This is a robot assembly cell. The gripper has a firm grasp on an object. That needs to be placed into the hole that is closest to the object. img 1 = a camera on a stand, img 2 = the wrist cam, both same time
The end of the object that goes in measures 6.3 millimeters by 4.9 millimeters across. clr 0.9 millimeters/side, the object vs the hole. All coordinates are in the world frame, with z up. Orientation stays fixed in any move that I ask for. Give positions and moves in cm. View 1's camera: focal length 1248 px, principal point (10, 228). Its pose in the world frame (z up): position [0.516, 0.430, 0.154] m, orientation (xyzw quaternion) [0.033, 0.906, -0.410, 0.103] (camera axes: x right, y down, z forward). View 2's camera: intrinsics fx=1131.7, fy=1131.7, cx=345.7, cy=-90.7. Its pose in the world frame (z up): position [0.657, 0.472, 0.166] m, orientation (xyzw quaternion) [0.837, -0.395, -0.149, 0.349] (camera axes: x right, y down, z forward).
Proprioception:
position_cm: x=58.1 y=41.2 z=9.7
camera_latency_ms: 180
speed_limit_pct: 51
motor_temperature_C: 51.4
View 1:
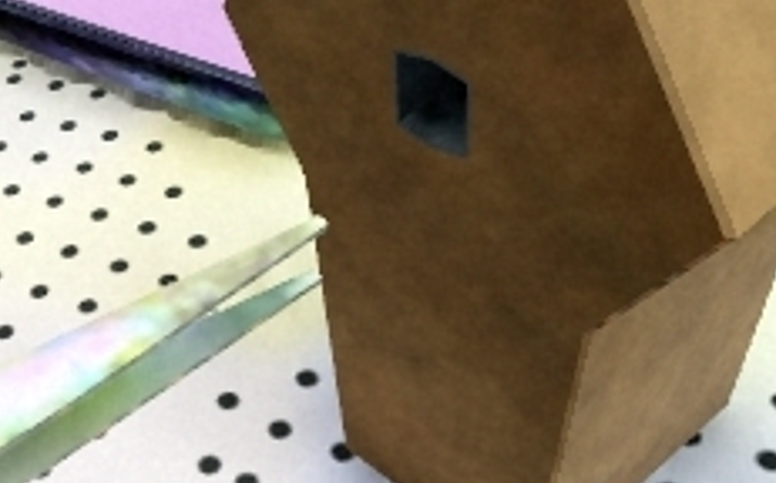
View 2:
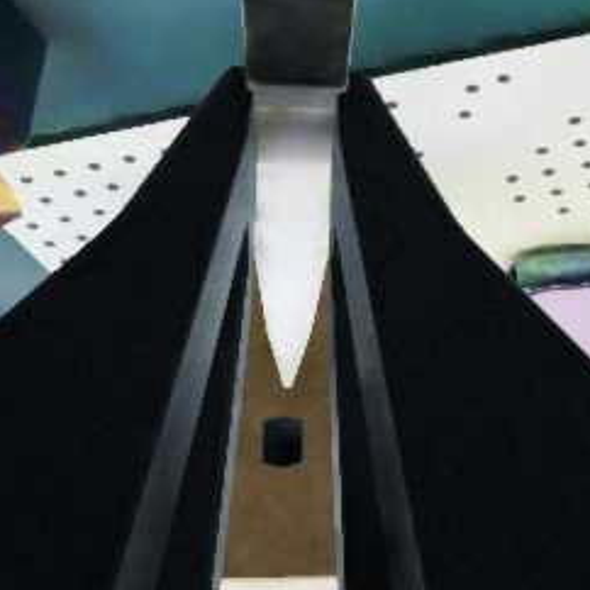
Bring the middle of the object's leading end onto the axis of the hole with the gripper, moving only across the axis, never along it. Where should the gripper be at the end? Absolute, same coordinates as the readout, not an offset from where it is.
x=58.1 y=41.2 z=10.5
